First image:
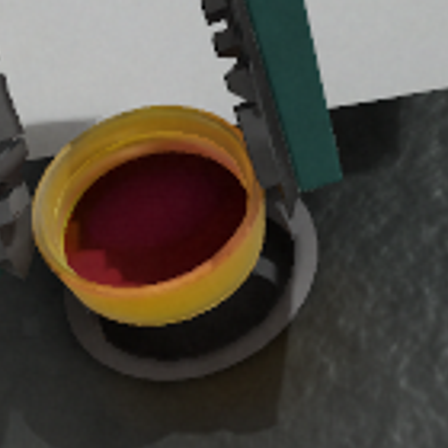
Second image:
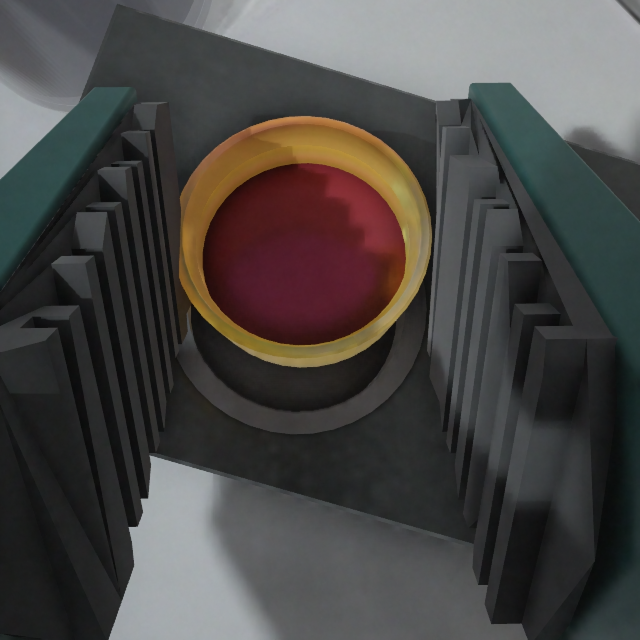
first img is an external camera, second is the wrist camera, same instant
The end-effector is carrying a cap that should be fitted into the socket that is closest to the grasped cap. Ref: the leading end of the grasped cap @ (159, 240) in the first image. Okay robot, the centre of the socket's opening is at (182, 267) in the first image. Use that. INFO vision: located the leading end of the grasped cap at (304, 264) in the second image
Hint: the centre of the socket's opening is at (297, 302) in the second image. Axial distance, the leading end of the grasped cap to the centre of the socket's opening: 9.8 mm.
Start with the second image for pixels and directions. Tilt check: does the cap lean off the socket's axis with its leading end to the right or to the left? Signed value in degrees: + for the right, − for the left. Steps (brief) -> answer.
Leading end at (304, 264)
10 mm back along its center line: (301, 231)
If it were straight, that would be at (311, 237)
The difference has a component of 10.1 px to the left
At about 9.66 px/mm, that's 10.1 / 9.66 = 1.0 mm
Its back end leans asin(1.0 / 10) = 6° that way, so its leading end points to the right
Final answer: 6
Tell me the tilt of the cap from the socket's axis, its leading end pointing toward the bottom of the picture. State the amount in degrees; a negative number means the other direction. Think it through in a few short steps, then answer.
Leading end at (304, 264)
10 mm back along its center line: (301, 231)
If it were straight, that would be at (311, 237)
The difference has a component of 6.5 px toward the top of the picture
At about 9.26 px/mm, that's 6.5 / 9.26 = 0.7 mm
Its back end leans asin(0.7 / 10) = 4° that way, so its leading end points toward the bottom of the picture
Final answer: 4
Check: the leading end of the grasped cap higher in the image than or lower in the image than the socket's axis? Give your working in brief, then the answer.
Leading end at (304, 264), socket at (297, 302)
Gap along the axis ≈ 9.8 mm
Pushed straight in, it lands at (299, 285)
Its miss has a component of 16.9 px toward the top of the picture
Scale that way ≈ 7.58 px/mm
Offset = 16.9 / 7.58 = 2.2 mm
Final answer: higher
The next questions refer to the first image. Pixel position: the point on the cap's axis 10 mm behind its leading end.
(141, 196)
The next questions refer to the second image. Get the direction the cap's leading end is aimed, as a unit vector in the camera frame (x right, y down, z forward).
[0.01, 0.27, 0.96]
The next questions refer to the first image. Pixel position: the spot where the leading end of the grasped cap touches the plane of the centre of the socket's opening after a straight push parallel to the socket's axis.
(184, 280)
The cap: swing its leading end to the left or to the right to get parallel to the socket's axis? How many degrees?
right, 5°
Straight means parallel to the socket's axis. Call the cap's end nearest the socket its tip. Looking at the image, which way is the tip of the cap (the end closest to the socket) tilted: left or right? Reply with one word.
left
